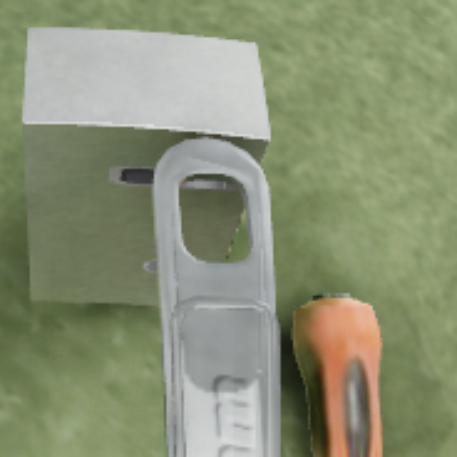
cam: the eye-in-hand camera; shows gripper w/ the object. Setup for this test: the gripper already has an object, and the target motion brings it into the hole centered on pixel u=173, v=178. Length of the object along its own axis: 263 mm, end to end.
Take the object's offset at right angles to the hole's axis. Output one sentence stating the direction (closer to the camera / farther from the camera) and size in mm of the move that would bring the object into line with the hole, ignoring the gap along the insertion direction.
Move it 21.8 mm farther from the camera.

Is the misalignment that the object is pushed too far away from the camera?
No

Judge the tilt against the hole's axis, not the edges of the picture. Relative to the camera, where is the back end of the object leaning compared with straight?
Away from the camera

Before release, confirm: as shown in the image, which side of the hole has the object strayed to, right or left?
Right

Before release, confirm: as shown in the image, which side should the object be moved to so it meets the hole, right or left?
Left
